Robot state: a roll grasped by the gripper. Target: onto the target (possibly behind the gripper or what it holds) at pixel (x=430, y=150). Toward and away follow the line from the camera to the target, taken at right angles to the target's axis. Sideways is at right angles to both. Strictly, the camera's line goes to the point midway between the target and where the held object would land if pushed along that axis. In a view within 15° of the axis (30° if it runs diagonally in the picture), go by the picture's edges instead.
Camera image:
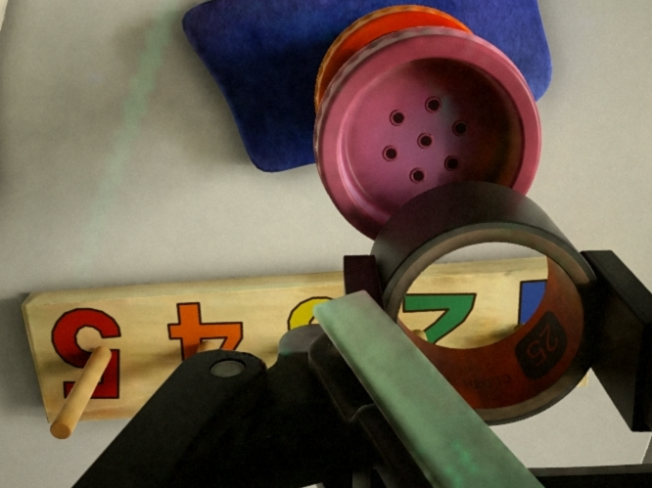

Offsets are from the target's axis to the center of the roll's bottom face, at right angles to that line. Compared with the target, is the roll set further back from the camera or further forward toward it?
Further back
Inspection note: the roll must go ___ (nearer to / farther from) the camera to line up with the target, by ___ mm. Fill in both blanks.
Nearer to, 30.3 mm
